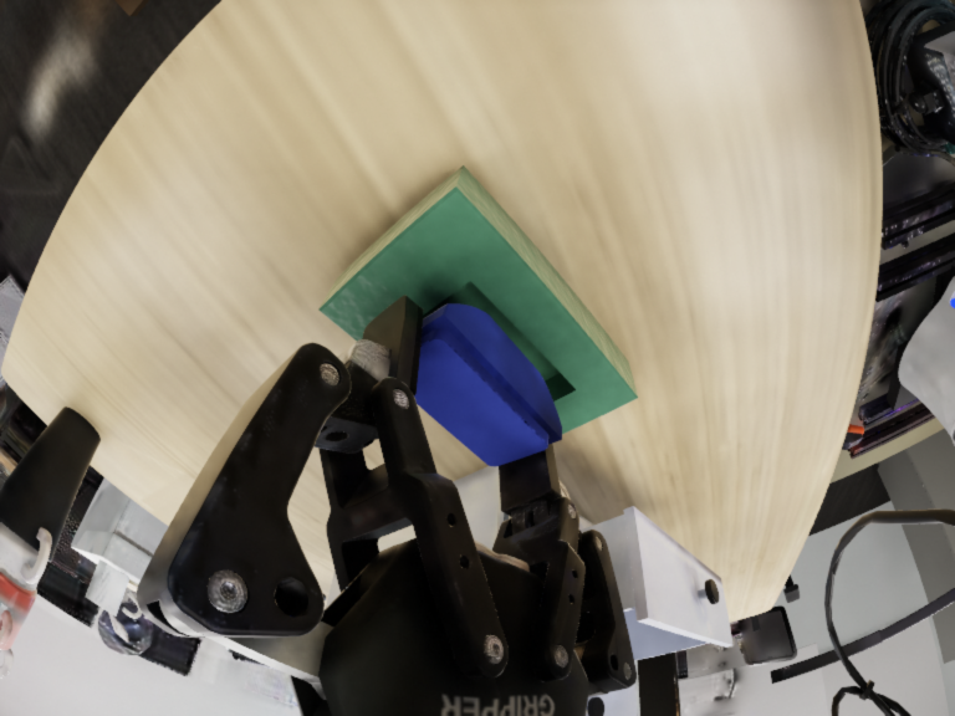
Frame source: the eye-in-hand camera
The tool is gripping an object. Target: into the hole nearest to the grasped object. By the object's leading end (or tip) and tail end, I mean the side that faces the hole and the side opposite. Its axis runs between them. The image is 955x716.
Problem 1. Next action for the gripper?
Swing the object's tail end 4.8 degrees to the right, pivoting on its leading end. Turn it 2.0 degrees anticlockwise, as seen from its tail end. Shift the object 5 mm to the right and 3 mm further from the camera. Then push it straight in.
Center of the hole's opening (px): (494, 361)
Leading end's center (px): (479, 363)
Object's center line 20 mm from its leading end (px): (471, 402)
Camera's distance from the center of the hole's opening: 16.4 cm
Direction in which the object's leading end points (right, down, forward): [0.15, -0.65, 0.74]
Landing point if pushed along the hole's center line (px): (480, 354)
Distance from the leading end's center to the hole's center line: 6 mm
